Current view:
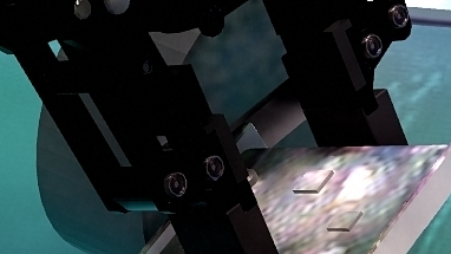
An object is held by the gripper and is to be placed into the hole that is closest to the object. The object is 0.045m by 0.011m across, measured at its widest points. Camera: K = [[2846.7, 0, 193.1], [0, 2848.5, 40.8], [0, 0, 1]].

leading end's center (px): (200, 211)
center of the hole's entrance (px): (256, 131)
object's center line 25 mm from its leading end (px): (282, 212)
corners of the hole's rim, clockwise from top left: (186, 160), (322, 51), (323, 105), (189, 215)
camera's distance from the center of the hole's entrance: 61.3 cm
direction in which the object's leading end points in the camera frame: [-0.67, 0.04, 0.74]
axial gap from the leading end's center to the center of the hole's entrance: 4.0 mm
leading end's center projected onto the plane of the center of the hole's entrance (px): (185, 205)
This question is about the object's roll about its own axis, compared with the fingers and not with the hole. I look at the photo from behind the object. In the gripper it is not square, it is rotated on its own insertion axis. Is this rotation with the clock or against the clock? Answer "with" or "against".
against
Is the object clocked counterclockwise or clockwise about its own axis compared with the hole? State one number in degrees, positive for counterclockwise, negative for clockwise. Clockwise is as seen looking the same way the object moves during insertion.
+13
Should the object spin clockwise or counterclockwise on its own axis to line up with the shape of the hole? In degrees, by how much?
clockwise, 13°
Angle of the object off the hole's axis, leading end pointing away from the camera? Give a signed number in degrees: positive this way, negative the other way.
+20
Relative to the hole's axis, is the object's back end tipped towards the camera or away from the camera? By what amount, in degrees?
towards, 20°
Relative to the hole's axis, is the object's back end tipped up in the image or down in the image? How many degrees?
up, 16°
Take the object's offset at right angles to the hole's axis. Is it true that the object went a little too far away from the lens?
No
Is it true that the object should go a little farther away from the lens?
Yes
